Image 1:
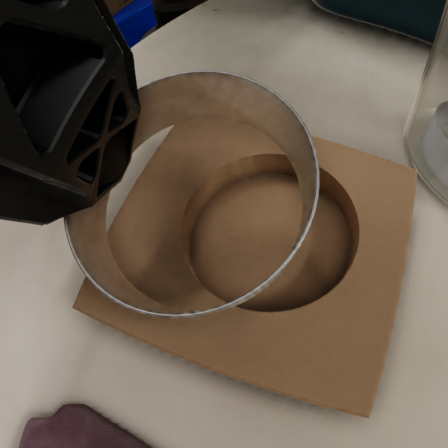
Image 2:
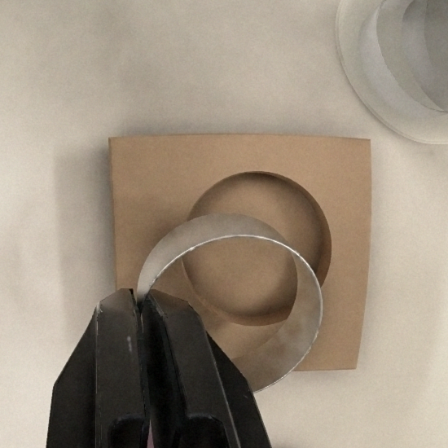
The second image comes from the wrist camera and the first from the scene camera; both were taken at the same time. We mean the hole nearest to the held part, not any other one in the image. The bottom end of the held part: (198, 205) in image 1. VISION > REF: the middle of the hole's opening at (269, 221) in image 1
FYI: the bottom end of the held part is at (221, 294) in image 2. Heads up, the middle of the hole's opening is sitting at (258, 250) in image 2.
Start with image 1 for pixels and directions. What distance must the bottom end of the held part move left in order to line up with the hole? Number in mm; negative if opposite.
-16.4
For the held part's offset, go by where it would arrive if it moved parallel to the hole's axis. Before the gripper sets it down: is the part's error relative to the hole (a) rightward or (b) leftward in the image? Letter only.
b
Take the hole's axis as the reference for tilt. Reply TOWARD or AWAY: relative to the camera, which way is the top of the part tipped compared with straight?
TOWARD
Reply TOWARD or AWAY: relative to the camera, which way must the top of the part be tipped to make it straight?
AWAY
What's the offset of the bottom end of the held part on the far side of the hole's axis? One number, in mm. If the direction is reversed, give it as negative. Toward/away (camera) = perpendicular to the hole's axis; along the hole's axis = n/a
-1.5
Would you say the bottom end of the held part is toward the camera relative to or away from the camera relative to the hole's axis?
Toward
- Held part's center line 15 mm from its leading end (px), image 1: (182, 179)
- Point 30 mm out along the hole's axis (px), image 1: (269, 146)
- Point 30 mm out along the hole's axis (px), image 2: (277, 268)
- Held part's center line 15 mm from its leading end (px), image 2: (231, 322)
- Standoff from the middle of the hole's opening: 17.3 mm
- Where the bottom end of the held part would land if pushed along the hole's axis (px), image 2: (217, 281)
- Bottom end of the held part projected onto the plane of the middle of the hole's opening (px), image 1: (211, 238)
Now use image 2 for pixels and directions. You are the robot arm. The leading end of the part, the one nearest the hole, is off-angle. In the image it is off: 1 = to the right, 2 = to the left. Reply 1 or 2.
2
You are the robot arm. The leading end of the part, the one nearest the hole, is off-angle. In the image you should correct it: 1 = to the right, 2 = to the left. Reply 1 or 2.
1
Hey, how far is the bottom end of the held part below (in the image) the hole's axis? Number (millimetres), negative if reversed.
10.4
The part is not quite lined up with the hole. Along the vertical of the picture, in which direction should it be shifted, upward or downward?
Upward
